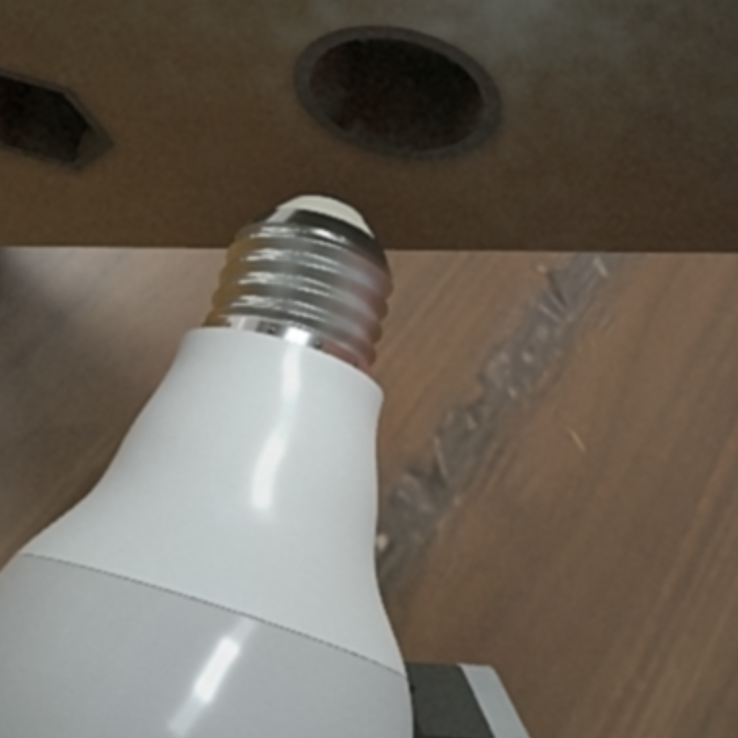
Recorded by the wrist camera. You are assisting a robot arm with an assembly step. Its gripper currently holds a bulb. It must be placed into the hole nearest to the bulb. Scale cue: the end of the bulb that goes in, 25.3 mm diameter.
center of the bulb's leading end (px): [330, 202]
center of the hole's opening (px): [395, 97]
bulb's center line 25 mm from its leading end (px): [285, 353]
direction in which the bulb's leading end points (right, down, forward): [0.28, -0.87, 0.39]
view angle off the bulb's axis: 65°

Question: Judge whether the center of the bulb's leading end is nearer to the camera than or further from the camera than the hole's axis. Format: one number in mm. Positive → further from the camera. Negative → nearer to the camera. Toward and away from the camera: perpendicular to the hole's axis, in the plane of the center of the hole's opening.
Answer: 6.7

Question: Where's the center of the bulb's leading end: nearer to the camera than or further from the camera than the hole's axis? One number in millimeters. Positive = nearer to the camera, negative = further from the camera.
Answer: -6.7

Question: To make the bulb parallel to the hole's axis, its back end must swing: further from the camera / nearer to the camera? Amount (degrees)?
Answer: 6° nearer

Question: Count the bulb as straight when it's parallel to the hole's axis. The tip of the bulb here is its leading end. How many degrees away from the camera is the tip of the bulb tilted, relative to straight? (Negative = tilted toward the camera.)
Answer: -6°

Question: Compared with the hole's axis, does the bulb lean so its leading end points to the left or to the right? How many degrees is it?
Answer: 1° right

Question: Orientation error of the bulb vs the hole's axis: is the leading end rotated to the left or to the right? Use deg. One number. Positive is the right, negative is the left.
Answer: 1
